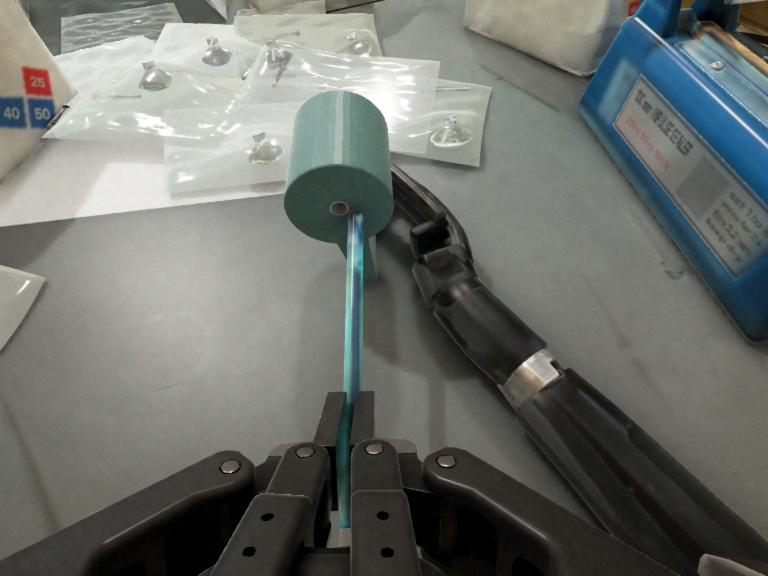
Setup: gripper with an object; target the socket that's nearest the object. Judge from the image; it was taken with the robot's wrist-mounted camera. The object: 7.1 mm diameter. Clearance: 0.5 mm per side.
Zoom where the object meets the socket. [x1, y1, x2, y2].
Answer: [290, 180, 390, 280]
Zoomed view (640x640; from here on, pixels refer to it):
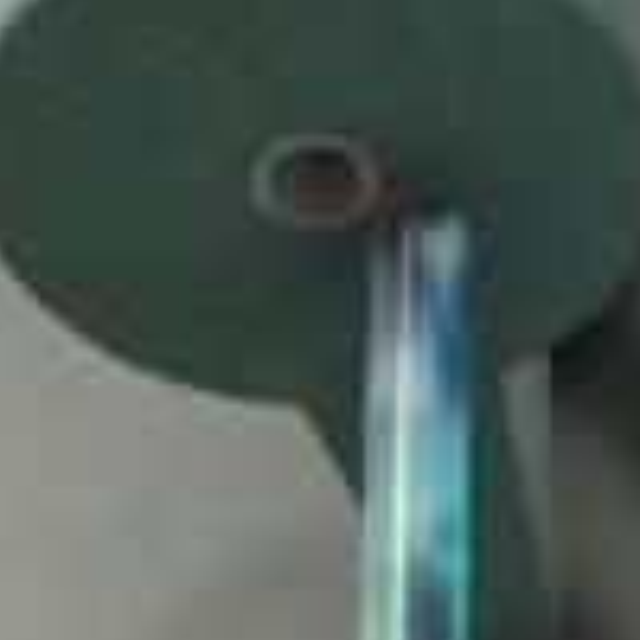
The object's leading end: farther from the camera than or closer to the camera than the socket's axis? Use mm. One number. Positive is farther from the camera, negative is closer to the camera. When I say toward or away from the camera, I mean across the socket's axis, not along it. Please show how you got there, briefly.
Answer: Leading end at (420, 222), socket at (315, 183)
Gap along the axis ≈ 3.1 mm
Pushed straight in, it lands at (420, 193)
Its miss has a component of 7.3 px farther from the camera
Scale that way ≈ 9.6 px/mm
Offset = 7.3 / 9.6 = 0.8 mm
Answer: 0.8
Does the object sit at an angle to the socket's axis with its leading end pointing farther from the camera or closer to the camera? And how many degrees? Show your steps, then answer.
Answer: Leading end at (420, 222)
30 mm back along its center line: (415, 558)
If it were straight, that would be at (422, 537)
The difference has a component of 22.5 px farther from the camera
At about 8.97 px/mm, that's 22.5 / 8.97 = 2.5 mm
Its rear end leans asin(2.5 / 30) = 5° that way, so its leading end points closer to the camera
Answer: 5° closer
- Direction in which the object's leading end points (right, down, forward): [-0.02, -0.86, 0.51]
